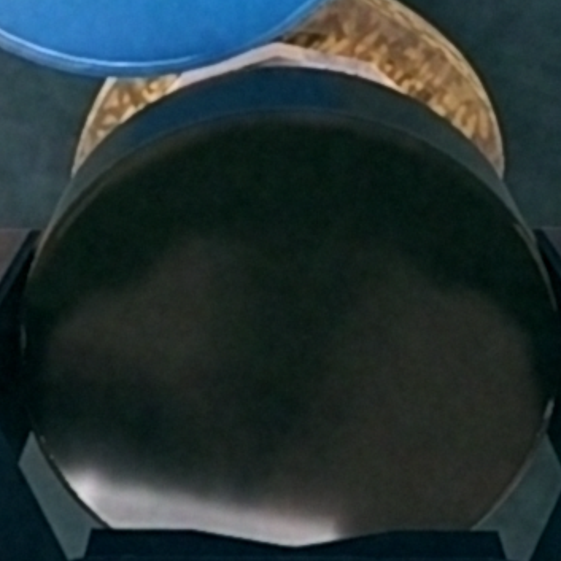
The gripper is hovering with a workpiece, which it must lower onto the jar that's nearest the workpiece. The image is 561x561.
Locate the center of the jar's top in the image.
[286, 252]

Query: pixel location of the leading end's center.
[284, 294]

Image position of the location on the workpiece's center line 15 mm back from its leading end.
[286, 358]

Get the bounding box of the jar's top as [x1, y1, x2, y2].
[94, 60, 481, 436]

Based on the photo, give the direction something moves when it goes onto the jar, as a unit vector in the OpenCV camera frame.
[0.04, -0.12, 0.99]

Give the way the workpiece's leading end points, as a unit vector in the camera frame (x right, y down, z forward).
[0.03, -0.28, 0.96]

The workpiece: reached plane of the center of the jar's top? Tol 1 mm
No

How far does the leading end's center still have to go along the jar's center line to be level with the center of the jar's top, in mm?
16 mm

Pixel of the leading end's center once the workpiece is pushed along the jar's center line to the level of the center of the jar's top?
[284, 254]

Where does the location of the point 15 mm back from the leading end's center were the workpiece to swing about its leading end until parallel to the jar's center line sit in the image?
[285, 339]

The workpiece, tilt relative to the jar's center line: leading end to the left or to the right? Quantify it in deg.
0°

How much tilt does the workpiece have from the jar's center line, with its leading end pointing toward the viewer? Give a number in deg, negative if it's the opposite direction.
9

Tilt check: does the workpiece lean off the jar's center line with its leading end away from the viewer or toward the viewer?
Toward
